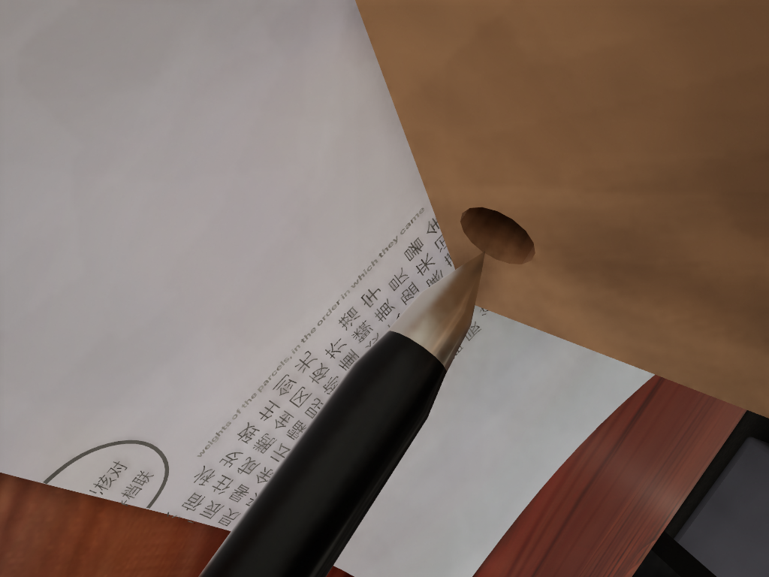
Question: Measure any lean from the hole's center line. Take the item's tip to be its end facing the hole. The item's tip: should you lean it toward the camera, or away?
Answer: away
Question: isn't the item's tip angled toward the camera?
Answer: yes
